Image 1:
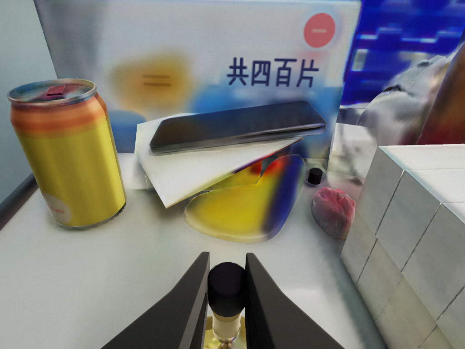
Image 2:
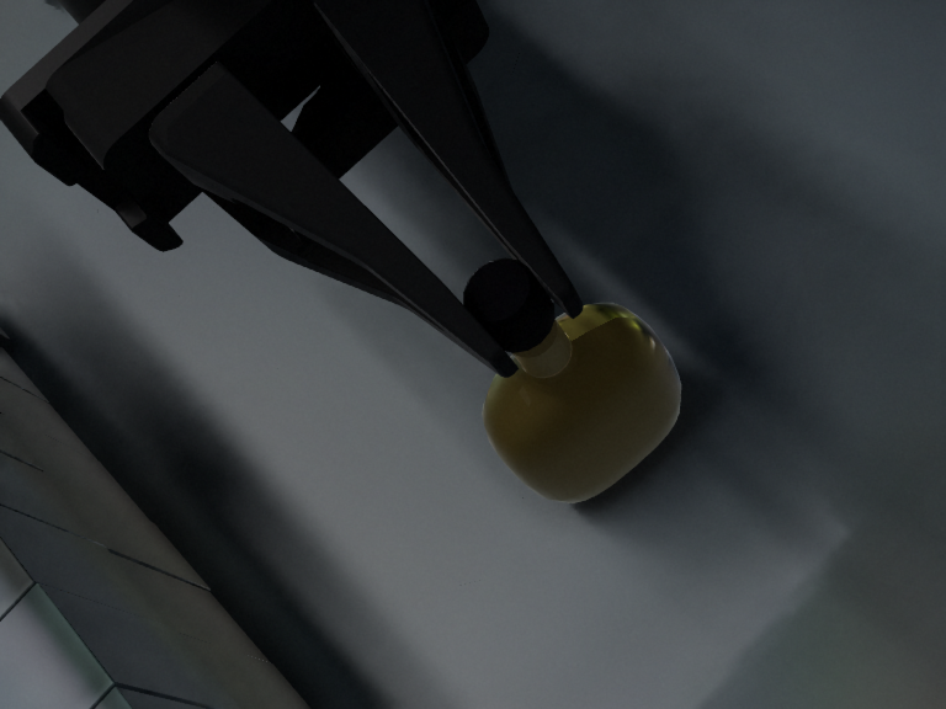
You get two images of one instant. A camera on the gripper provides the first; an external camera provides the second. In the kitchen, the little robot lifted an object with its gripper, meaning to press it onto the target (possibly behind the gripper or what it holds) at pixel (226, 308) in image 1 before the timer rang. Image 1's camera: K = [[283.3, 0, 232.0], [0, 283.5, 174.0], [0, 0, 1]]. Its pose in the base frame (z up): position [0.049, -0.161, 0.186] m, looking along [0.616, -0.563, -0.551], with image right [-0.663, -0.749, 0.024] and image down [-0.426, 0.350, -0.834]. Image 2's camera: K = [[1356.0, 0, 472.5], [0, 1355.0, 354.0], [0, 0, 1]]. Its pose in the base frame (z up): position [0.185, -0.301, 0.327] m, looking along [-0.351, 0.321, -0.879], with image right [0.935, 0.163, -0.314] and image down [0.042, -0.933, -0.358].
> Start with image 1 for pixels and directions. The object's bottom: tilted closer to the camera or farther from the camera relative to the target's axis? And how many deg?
farther, 3°
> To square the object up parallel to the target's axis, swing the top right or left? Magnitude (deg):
left, 1°
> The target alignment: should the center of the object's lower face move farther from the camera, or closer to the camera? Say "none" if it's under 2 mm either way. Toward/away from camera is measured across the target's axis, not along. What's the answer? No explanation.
none
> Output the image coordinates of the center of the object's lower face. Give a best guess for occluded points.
(227, 298)
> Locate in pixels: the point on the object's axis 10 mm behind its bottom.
(227, 283)
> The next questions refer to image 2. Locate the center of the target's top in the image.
(530, 331)
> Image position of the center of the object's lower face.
(520, 319)
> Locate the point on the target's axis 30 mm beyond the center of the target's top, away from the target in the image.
(486, 272)
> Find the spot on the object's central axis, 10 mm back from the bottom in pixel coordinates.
(504, 298)
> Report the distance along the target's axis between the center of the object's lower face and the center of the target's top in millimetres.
7 mm
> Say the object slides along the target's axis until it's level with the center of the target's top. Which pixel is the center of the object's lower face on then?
(529, 332)
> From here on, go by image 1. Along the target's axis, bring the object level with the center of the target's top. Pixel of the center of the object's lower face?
(227, 308)
